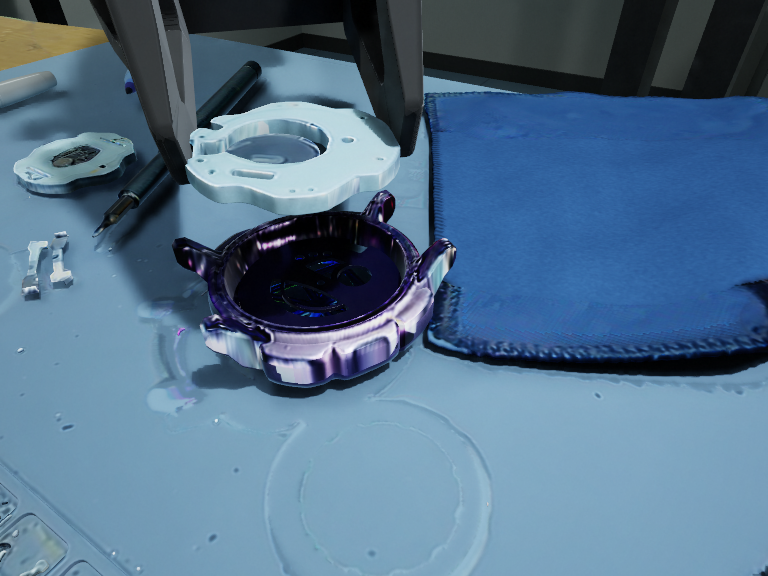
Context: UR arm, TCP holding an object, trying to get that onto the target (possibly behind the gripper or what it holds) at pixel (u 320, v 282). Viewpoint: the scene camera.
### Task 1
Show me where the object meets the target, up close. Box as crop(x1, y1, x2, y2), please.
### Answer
crop(170, 60, 510, 400)
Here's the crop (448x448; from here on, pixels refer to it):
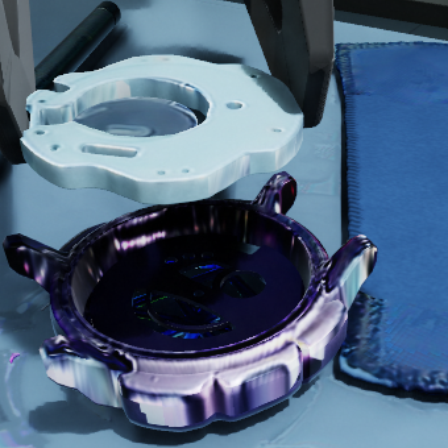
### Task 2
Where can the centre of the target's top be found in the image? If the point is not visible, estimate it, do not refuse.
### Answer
(198, 293)
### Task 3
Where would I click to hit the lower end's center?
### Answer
(165, 129)
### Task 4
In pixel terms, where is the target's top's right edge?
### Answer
(303, 281)
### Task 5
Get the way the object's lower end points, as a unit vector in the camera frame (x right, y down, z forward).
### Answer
[-0.03, 0.75, 0.66]
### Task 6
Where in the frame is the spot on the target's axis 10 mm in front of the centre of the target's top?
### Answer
(193, 247)
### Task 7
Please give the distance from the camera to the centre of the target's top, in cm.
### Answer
12.0 cm
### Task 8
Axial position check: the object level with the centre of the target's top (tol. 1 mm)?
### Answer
No
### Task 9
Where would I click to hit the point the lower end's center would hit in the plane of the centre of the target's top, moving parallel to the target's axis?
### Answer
(187, 302)
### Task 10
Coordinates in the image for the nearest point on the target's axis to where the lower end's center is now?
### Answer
(179, 121)
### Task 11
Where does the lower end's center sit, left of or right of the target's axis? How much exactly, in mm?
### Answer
2 mm left
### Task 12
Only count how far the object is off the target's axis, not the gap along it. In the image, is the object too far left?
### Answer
Yes
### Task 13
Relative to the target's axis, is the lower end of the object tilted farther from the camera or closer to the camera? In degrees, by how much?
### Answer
2° farther
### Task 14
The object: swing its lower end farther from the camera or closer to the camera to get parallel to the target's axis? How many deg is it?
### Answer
2° closer
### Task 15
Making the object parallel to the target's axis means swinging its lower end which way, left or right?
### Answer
Right
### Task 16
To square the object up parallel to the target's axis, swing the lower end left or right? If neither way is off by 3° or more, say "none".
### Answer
none
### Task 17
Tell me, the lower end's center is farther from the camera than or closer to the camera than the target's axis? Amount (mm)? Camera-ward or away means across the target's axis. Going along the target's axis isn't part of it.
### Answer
2 mm closer
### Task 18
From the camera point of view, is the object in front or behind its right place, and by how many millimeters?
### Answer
In front, 2 mm
